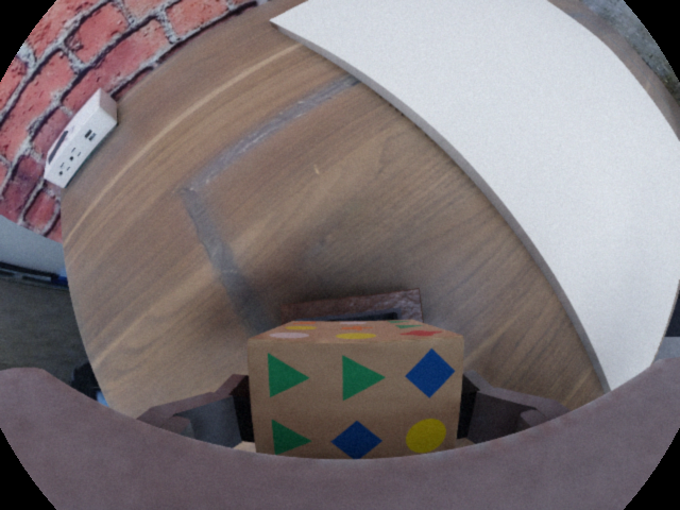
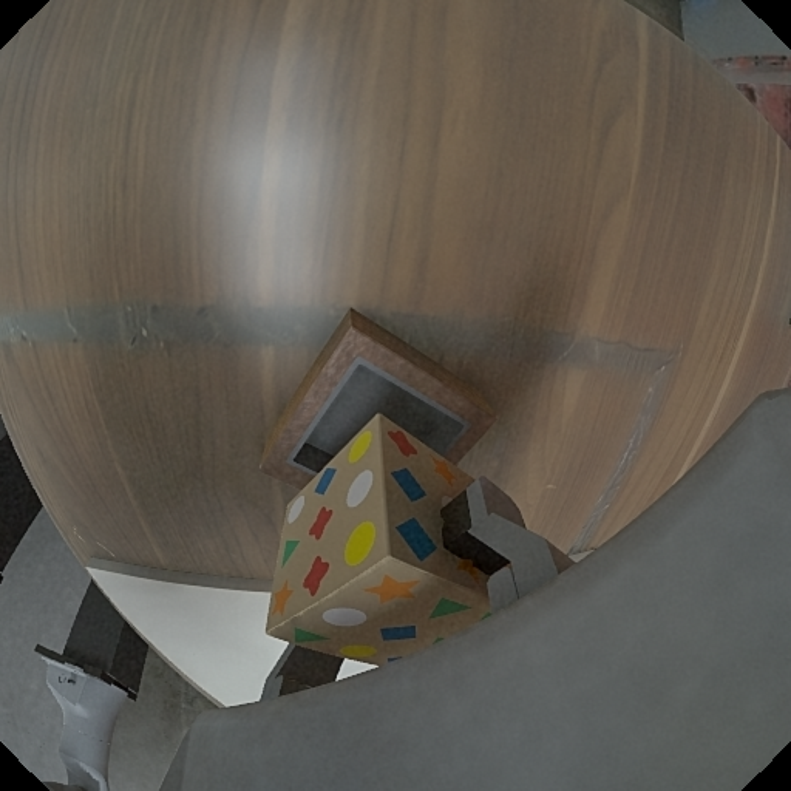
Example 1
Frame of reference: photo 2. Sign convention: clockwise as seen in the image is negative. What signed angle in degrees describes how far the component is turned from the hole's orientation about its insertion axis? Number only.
-6
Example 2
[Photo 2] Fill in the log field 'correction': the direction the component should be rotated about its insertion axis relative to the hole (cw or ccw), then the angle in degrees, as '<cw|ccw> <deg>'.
ccw 6
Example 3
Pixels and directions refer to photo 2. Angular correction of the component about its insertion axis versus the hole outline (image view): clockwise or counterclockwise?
counterclockwise
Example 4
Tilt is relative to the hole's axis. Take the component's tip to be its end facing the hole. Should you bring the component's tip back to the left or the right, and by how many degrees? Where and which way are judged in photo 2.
The left, 3°
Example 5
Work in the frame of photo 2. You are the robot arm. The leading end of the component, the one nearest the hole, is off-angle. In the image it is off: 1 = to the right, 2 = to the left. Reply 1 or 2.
1
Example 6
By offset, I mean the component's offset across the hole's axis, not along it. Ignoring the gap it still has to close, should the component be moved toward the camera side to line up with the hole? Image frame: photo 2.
Yes
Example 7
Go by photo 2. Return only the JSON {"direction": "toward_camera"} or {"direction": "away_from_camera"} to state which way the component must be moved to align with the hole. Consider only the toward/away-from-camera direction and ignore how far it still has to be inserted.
{"direction": "toward_camera"}
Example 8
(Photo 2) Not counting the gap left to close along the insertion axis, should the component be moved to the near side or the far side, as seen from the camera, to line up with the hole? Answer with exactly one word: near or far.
near
